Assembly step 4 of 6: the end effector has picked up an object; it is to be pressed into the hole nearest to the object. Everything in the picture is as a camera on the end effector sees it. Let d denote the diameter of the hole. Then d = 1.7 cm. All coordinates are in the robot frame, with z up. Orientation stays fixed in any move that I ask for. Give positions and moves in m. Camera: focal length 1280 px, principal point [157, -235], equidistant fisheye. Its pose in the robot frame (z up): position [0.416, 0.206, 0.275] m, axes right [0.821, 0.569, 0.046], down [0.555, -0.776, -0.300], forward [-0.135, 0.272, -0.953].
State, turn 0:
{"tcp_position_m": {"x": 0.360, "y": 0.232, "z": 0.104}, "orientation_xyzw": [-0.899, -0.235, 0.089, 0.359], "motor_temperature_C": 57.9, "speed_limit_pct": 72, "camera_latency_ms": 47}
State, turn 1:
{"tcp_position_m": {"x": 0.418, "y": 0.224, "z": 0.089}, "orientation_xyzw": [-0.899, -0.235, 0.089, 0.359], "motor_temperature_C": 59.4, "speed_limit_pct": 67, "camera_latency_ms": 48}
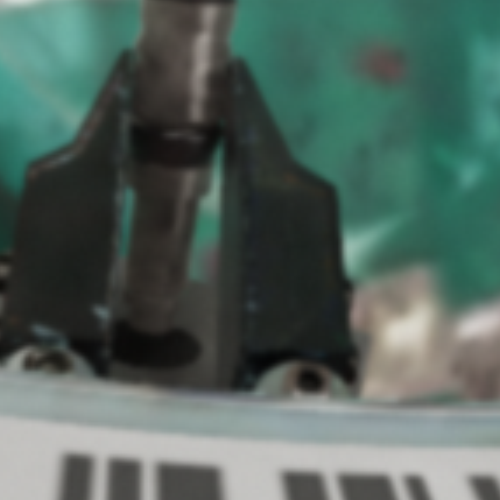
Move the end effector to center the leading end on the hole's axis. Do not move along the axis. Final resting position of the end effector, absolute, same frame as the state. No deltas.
{"x": 0.418, "y": 0.224, "z": 0.089}

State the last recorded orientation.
[-0.899, -0.235, 0.089, 0.359]

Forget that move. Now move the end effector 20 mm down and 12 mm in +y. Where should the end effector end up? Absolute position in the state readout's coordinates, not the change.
{"x": 0.418, "y": 0.236, "z": 0.069}
